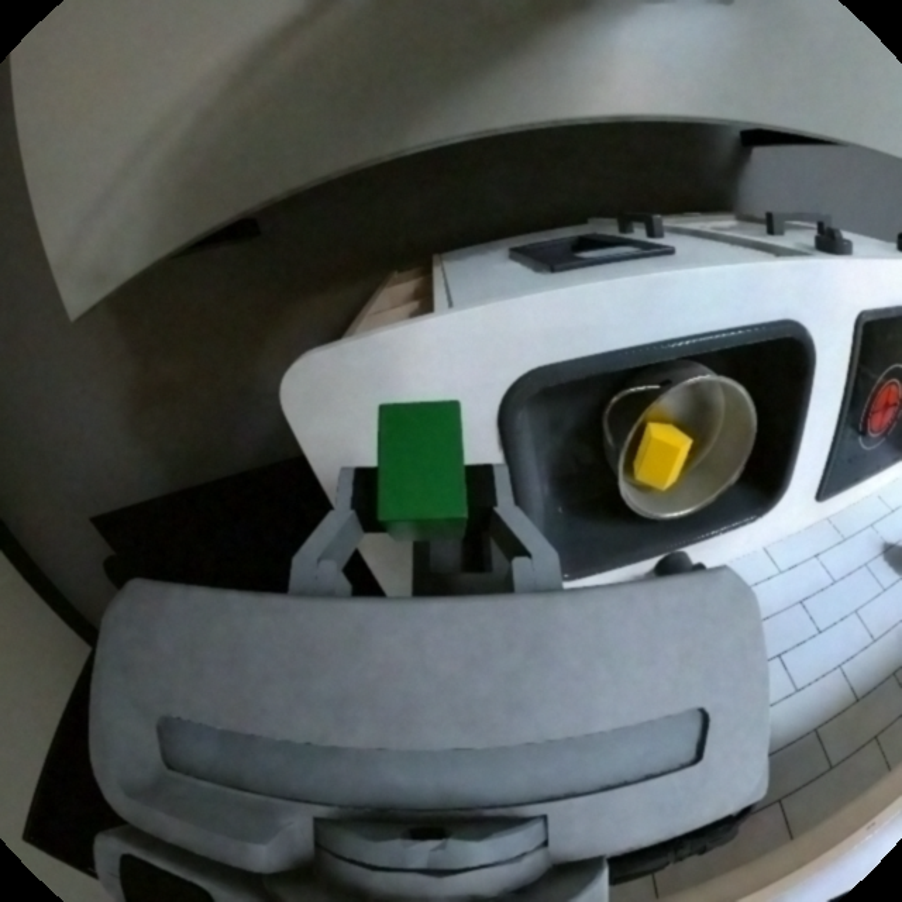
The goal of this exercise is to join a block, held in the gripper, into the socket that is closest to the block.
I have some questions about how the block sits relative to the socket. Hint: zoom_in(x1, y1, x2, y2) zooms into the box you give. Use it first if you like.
zoom_in(350, 350, 650, 650)
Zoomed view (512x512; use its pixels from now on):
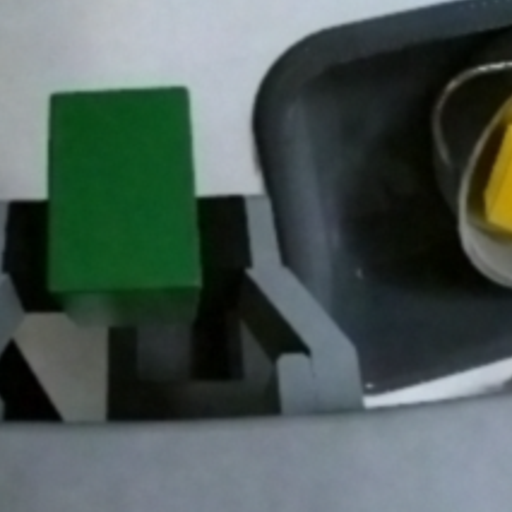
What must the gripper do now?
Tilt the block's tail end 3° right and 16° to the far side, pivoting on its leading end. Shift the block 15.9 mm right and 3.8 mm to the far side. Then slide it straight in.
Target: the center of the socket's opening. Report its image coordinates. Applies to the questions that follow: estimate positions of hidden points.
(188, 312)
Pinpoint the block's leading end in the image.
(132, 242)
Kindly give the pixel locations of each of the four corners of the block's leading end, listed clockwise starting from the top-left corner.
(74, 167), (186, 161), (195, 324), (75, 328)
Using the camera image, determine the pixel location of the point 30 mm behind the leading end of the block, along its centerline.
(123, 196)
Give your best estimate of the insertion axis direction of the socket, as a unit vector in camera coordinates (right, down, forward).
[-0.08, 0.61, 0.79]
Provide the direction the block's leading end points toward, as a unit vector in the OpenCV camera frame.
[0.00, 0.37, 0.93]
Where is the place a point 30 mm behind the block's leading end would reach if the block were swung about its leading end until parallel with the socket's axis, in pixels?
(137, 158)
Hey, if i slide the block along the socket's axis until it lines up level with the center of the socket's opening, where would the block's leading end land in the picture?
(128, 317)
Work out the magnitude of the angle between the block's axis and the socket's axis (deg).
16°
